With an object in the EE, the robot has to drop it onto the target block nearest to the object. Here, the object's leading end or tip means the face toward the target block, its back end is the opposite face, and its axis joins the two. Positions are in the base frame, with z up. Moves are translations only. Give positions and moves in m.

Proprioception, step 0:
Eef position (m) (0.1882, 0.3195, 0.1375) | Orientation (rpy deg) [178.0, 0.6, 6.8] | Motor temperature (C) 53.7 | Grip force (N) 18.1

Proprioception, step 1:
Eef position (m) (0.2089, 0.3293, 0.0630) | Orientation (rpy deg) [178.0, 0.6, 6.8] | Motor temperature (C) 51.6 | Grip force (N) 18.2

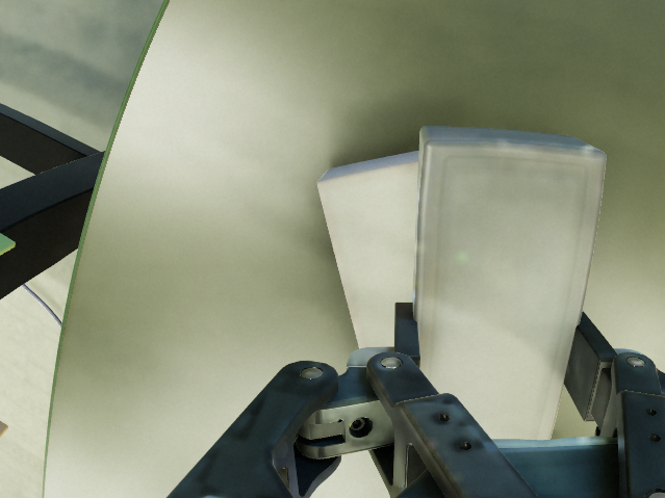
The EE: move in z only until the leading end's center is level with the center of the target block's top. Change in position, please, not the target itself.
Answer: (0.0000, 0.0000, -0.0244)
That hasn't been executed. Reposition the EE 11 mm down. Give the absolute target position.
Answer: (0.2089, 0.3293, 0.0520)
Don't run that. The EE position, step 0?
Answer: (0.1882, 0.3195, 0.1375)
